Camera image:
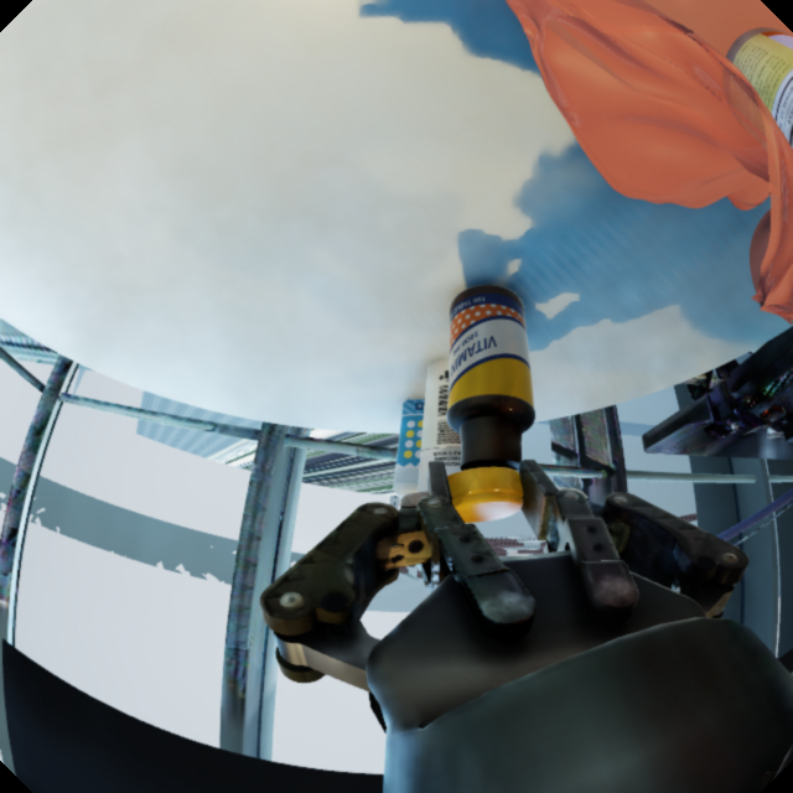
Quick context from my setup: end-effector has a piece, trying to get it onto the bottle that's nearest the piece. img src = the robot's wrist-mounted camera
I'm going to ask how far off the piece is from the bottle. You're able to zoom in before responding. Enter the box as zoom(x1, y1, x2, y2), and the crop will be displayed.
zoom(440, 390, 580, 530)
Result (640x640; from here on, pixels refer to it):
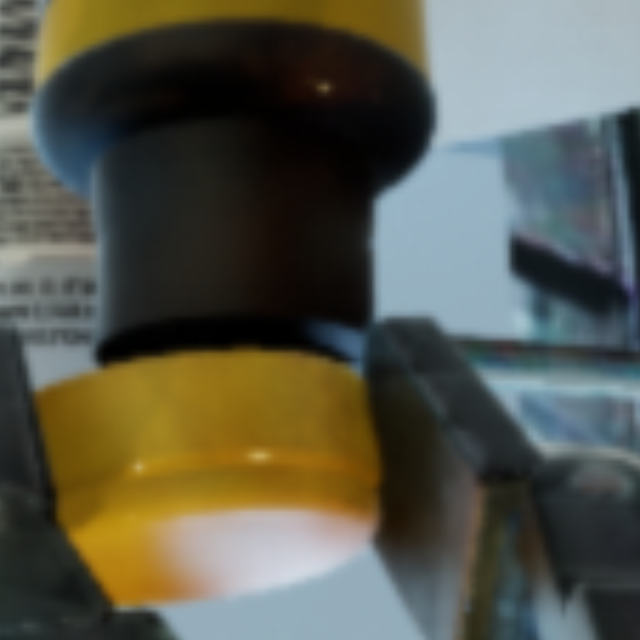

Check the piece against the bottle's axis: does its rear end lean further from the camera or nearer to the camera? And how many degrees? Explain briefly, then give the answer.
If it were straight, the piece would be seen about 76° from end-on
It's seen about 71° from end-on
Its rear end leans 76 - 71 = 5° nearer to the camera, so its leading end points further from the camera
Answer: 5 degrees nearer

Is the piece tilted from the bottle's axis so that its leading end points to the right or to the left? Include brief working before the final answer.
Leading end at [180, 422]
10 mm back along its center line: [189, 513]
If it were straight, that would be at [176, 516]
The difference has a component of 13.0 px to the right
At about 9.74 px/mm, that's 13.0 / 9.74 = 1.3 mm
Its rear end leans asin(1.3 / 10) = 7° that way, so its leading end points to the left
Answer: left

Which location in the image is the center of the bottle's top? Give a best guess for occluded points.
[234, 358]

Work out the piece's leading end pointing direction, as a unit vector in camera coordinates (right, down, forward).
[-0.01, -0.84, 0.54]

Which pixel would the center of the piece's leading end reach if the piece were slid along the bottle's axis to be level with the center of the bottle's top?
[182, 335]

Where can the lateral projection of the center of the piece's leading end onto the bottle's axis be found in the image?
[232, 442]
